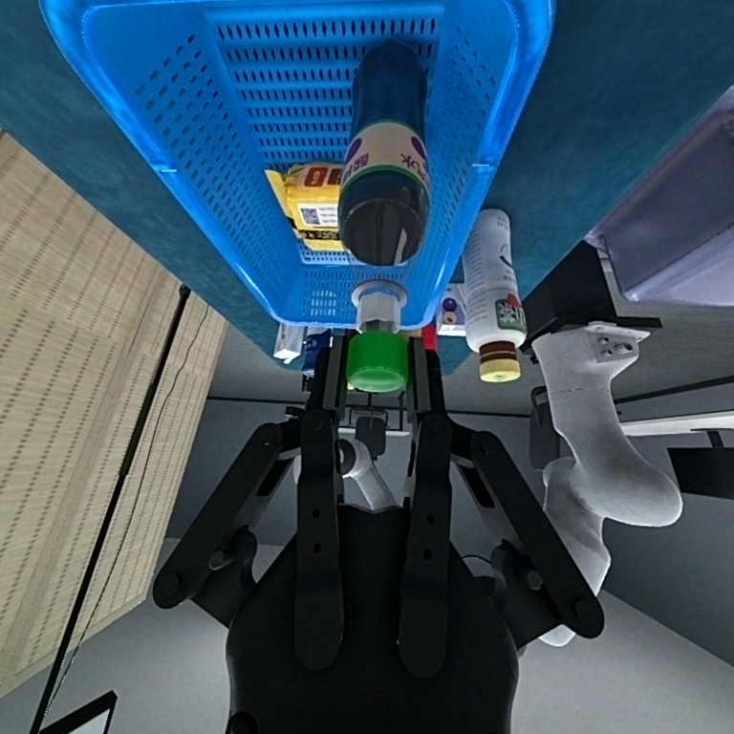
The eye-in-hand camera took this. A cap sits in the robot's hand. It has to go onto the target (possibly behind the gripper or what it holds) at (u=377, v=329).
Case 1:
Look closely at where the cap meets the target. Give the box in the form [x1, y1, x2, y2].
[310, 280, 430, 400]
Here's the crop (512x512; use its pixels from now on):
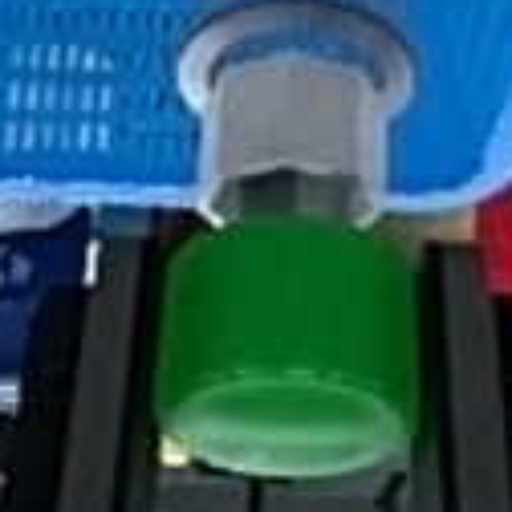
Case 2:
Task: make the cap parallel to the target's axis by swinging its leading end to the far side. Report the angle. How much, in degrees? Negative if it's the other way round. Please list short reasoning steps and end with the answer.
Leading end at (289, 289)
10 mm back along its center line: (287, 361)
If it were straight, that would be at (286, 366)
The difference has a component of 4.3 px to the near side
At about 2.75 px/mm, that's 4.3 / 2.75 = 1.6 mm
Its tail end leans asin(1.6 / 10) = 9° that way, so its leading end points to the far side
So: -9
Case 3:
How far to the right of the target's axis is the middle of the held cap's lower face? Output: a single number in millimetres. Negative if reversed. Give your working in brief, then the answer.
Leading end at (289, 289), target at (289, 208)
Gap along the axis ≈ 15.0 mm
Pushed straight on, it lands at (295, 181)
Its miss has a component of 4.2 px right
Scale that way ≈ 7.64 px/mm
Offset = 4.2 / 7.64 = 0.5 mm
So: 0.5
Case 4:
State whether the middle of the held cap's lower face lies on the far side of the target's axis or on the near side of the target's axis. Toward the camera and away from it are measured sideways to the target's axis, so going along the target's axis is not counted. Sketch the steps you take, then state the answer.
Leading end at (289, 289), target at (289, 208)
Gap along the axis ≈ 15.0 mm
Pushed straight on, it lands at (295, 181)
Its miss has a component of 27.7 px to the near side
Scale that way ≈ 3.66 px/mm
Offset = 27.7 / 3.66 = 7.6 mm
So: near side
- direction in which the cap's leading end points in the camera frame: [0.05, -0.88, 0.47]
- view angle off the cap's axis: 58°
